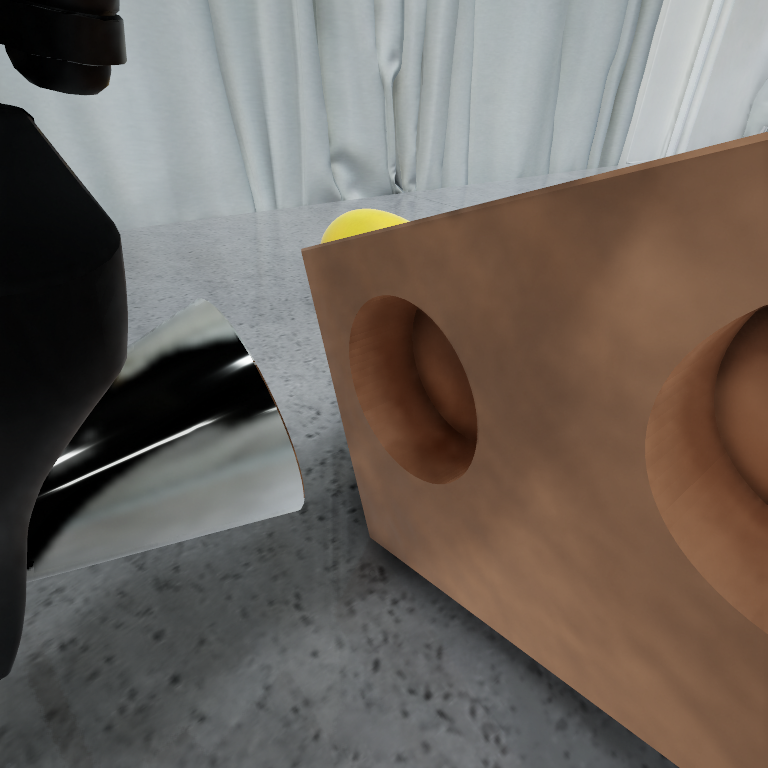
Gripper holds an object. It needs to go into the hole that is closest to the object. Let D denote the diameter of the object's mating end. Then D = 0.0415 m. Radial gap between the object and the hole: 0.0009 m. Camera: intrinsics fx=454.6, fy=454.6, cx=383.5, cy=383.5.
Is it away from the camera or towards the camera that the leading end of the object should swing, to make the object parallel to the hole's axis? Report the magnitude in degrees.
3° away
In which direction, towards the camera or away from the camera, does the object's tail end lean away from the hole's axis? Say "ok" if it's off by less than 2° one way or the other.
away
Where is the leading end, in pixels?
[245, 408]
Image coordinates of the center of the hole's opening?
[403, 393]
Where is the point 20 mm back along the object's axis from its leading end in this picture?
[130, 460]
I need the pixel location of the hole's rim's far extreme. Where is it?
[360, 406]
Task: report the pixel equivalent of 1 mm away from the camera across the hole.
2.5
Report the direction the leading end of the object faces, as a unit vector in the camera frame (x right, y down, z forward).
[0.79, -0.40, 0.47]
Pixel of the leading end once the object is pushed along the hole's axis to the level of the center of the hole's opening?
[388, 355]
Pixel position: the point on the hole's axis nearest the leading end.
[263, 453]
